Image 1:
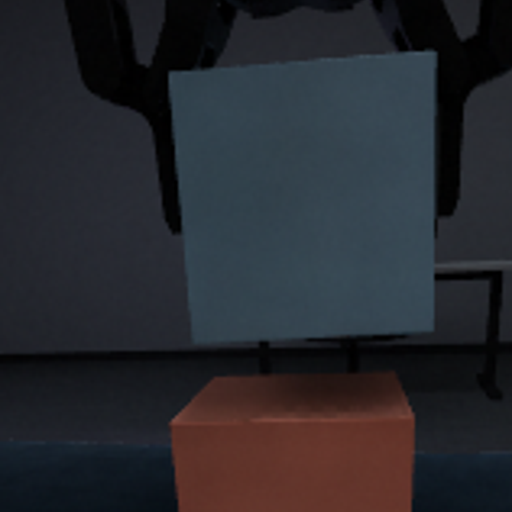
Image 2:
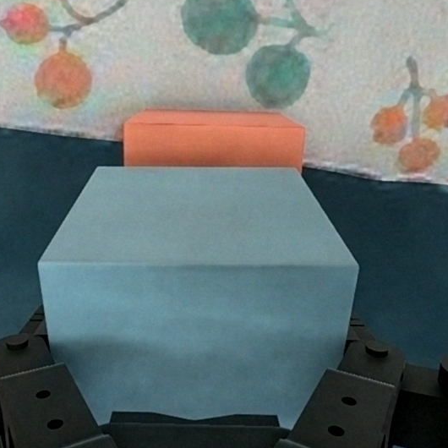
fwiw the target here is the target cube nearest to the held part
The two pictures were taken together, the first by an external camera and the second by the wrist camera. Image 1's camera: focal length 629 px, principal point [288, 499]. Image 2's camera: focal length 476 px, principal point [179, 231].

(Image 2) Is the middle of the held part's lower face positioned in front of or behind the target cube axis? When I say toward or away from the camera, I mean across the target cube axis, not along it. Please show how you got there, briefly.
Image 2: leading end at [194, 255], target cube at [210, 212]
Image 1: leading end at [314, 337], target cube at [297, 393]
Let g be the gap along the axis, d the offset away from image 2's camera, and s the offset to the right in image 2
s ≈ -6.1 mm
In image 2 it looks 15.7 mm out along the axis: 0.28 g + 0.96 d + 0.06 s = 15.7
In image 1 it looks 18.4 mm out along the axis: 0.98 g + 0.21 d + 0.01 s = 18.4
Solving: g = 16.3 mm, d = 12.0 mm
So: Behind
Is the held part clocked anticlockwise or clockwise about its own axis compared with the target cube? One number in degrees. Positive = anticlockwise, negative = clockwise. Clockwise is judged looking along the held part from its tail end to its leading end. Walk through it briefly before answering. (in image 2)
Across its leading end, its midline runs from [103, 253] to [286, 256]
Matched to the target cube, that would run from [103, 252] to [286, 257]
So it's rolled about 1° anticlockwise
So: 1
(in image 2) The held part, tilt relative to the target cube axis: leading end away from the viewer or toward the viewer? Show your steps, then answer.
If it were straight, the held part would be seen about 21° from end-on
It's seen about 28° from end-on
Its tail end leans 28 - 21 = 7° away from the viewer, so its leading end points toward the viewer
So: Toward
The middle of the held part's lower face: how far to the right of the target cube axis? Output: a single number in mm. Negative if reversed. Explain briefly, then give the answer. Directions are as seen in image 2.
Leading end at [194, 255], target cube at [210, 212]
Gap along the axis ≈ 16.2 mm
Pushed straight on, it lands at [195, 240]
Its miss has a component of 14.9 px to the left
Scale that way ≈ 2.46 px/mm
Offset = 14.9 / 2.46 = 6.1 mm
So: -6.1
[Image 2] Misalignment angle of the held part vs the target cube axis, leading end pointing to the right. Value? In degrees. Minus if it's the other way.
-1
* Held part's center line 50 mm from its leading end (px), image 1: [308, 177]
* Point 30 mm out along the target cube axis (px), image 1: [293, 299]
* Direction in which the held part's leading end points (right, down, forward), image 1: [0.05, 0.97, 0.25]
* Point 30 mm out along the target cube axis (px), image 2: [211, 236]
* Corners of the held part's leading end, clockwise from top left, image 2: [96, 165], [296, 166], [278, 331], [109, 328]
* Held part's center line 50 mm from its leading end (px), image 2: [194, 338]
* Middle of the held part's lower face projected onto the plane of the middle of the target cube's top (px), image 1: [315, 385]
